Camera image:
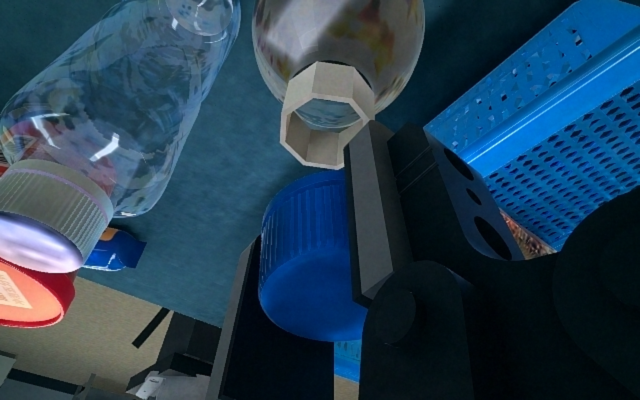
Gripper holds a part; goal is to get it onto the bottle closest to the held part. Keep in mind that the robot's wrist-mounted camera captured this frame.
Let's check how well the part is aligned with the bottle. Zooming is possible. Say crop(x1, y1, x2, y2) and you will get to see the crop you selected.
crop(180, 0, 510, 330)
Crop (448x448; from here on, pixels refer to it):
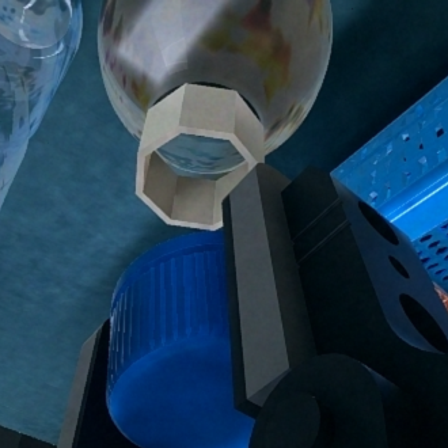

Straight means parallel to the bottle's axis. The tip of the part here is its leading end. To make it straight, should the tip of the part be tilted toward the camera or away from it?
The tip should be tilted 5° toward the camera.

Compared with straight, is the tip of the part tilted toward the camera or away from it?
The tip is tilted 5° away from the camera.

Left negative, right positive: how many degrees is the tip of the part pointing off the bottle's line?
-6°

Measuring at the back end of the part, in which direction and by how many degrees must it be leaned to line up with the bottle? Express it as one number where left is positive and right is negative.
+6°
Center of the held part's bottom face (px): x=213, y=308
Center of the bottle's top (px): x=198, y=182
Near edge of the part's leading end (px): x=221, y=229
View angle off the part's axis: 47°
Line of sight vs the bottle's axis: 38°
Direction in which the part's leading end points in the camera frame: [-0.03, -0.67, 0.74]

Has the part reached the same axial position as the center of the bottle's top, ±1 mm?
No
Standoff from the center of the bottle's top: 30 mm
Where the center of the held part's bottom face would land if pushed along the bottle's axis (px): x=221, y=183
